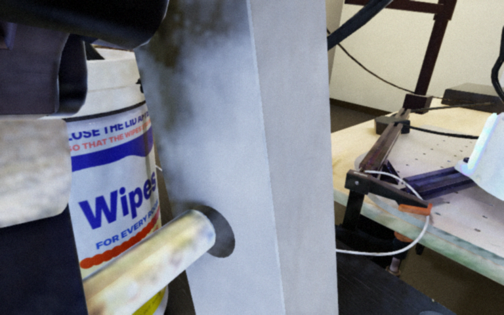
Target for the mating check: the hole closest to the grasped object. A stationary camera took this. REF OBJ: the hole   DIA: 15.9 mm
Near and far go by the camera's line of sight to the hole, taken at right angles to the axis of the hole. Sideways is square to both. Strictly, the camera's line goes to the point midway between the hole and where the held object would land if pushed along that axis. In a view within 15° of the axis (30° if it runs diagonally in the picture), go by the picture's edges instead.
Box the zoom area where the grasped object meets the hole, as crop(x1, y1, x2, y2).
crop(90, 105, 300, 315)
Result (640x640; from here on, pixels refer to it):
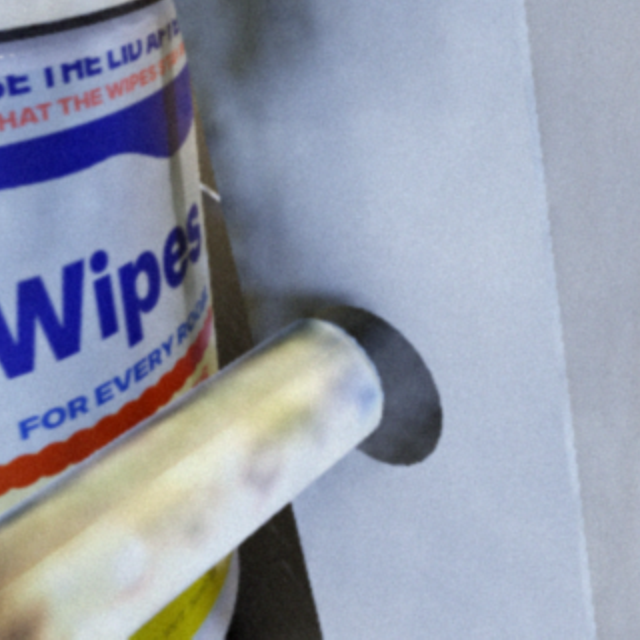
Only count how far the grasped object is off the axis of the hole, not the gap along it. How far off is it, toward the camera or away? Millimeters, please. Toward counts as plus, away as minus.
+2.8 mm
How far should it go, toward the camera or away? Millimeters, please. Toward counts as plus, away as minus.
-2.8 mm
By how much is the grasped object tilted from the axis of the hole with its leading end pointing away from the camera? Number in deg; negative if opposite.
-7
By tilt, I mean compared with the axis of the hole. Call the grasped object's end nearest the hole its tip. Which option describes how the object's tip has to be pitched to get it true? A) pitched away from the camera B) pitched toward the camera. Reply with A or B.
A
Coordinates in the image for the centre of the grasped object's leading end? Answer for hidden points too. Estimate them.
[342, 369]
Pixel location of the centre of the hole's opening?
[368, 386]
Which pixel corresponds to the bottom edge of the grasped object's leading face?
[381, 423]
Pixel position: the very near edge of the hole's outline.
[416, 349]
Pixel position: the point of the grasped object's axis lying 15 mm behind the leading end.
[189, 483]
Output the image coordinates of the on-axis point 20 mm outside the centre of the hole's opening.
[186, 537]
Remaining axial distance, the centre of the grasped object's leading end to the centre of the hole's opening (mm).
3.2 mm
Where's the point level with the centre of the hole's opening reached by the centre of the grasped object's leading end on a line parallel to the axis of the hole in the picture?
[366, 350]
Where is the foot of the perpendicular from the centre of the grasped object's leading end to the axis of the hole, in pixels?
[344, 406]
